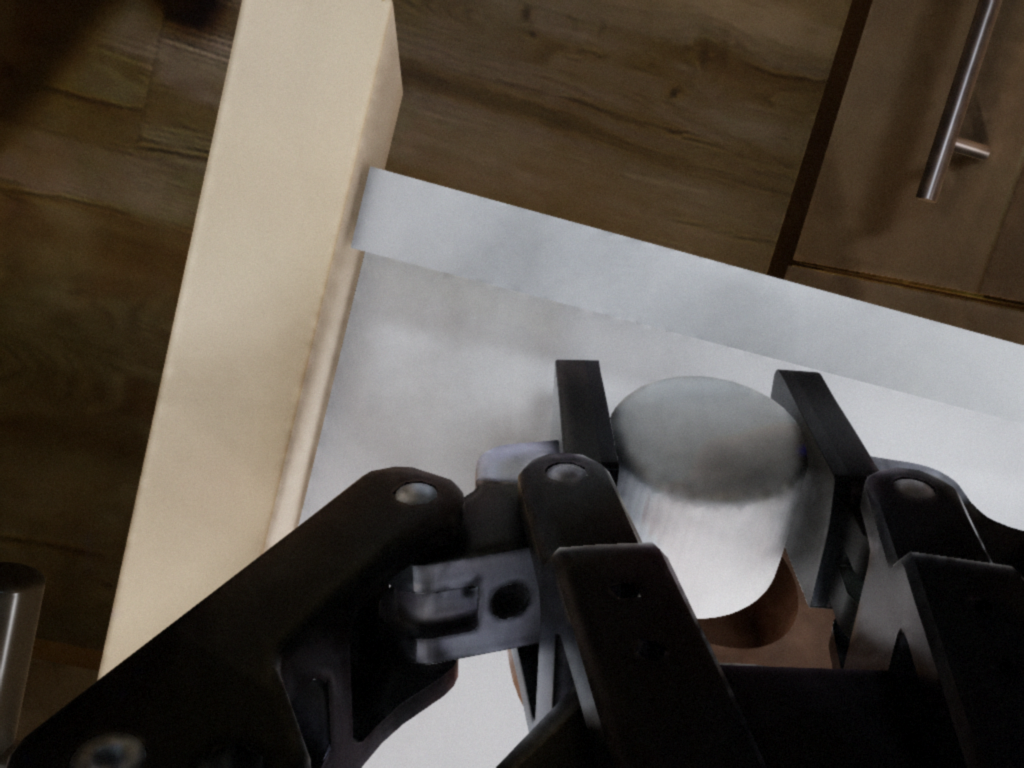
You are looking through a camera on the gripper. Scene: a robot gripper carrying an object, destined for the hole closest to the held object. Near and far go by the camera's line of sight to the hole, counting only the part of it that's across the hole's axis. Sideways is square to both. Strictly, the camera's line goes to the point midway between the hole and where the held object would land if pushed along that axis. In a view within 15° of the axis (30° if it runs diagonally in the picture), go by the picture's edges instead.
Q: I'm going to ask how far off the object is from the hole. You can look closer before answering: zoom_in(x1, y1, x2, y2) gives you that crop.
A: zoom_in(480, 310, 870, 700)
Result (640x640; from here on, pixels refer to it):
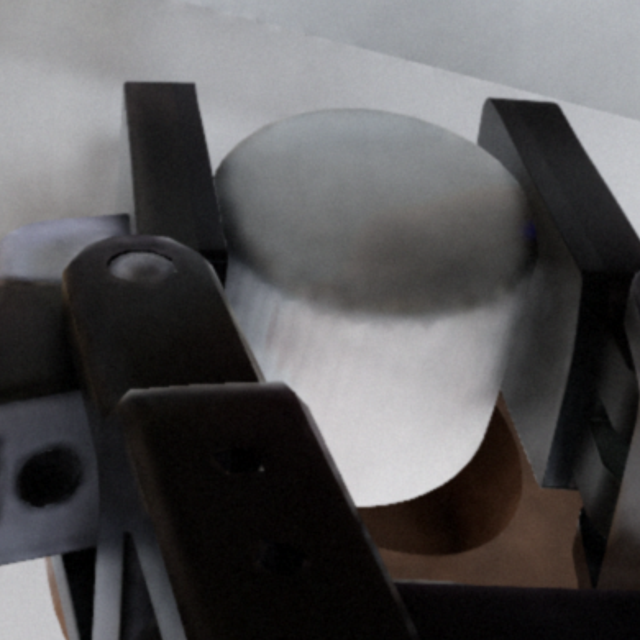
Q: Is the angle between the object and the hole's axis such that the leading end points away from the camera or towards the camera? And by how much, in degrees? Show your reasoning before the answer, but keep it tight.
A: If it were straight, the object would be seen about 51° from end-on
It's seen about 45° from end-on
Its rear end leans 51 - 45 = 6° towards the camera, so its leading end points away from the camera
=> away, 6°
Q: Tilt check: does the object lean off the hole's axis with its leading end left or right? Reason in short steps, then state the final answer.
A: Leading end at (330, 382)
20 mm back along its center line: (360, 227)
If it were straight, that would be at (410, 233)
The difference has a component of 46.6 px left
At about 11.16 px/mm, that's 46.6 / 11.16 = 4.2 mm
Its rear end leans asin(4.2 / 20) = 12° that way, so its leading end points right
=> right
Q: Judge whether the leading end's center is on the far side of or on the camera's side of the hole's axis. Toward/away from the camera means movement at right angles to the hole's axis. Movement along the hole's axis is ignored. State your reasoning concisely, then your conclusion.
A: Leading end at (330, 382), hole at (374, 421)
Gap along the axis ≈ 4.5 mm
Pushed straight in, it lands at (314, 412)
Its miss has a component of 22.5 px towards the camera
Scale that way ≈ 6.43 px/mm
Offset = 22.5 / 6.43 = 3.5 mm
=> camera's side
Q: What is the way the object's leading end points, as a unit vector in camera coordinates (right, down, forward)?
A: [-0.03, 0.80, 0.60]
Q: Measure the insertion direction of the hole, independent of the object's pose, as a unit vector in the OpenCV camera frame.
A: [-0.27, 0.77, 0.57]
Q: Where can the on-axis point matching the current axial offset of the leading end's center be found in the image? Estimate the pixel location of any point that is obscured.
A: (391, 391)
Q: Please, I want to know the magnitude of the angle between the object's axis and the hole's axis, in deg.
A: 14°
